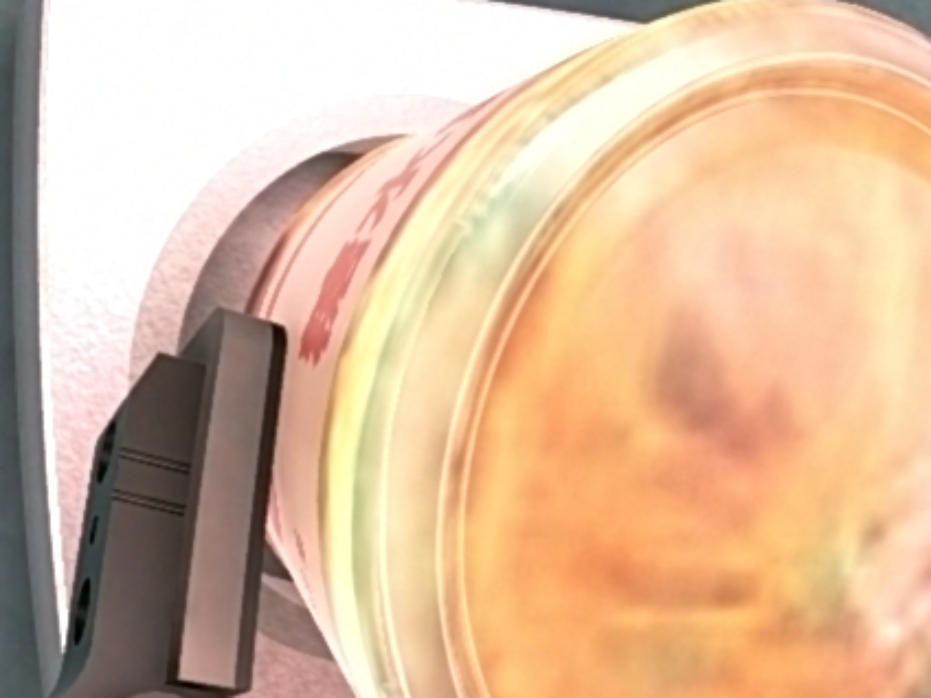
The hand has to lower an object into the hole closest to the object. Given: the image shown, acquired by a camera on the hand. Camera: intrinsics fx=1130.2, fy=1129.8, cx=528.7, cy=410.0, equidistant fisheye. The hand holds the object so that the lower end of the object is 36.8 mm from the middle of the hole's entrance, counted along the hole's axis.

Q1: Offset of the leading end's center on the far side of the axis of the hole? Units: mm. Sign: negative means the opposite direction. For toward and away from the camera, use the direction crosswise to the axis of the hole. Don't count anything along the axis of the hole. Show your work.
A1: Leading end at (489,391), hole at (417,383)
Gap along the axis ≈ 36.8 mm
Pushed straight in, it lands at (378,372)
Its miss has a component of 39.7 px toward the camera
Scale that way ≈ 5.34 px/mm
Offset = 39.7 / 5.34 = 7.4 mm
Final answer: -7.4
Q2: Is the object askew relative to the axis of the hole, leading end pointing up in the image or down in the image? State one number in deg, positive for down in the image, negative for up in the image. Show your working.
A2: Leading end at (489,391)
50 mm back along its center line: (711,459)
If it were straight, that would be at (735,433)
The difference has a component of 29.6 px down in the image
At about 9.87 px/mm, that's 29.6 / 9.87 = 3.0 mm
Its back end leans asin(3.0 / 50) = 3° that way, so its leading end points up in the image
Final answer: -3
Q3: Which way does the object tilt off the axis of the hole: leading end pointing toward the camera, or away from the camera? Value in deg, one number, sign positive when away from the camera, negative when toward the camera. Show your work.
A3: If it were straight, the object would be seen about 31° from end-on
It's seen about 28° from end-on
Its back end leans 31 - 28 = 3° toward the camera, so its leading end points away from the camera
Final answer: 3
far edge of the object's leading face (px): (696,428)
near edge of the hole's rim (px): (177,342)
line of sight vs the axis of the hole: 27 degrees
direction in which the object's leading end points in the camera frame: [-0.48, -0.15, 0.87]
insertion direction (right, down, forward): [-0.53, -0.10, 0.84]
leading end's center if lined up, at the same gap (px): (532,404)
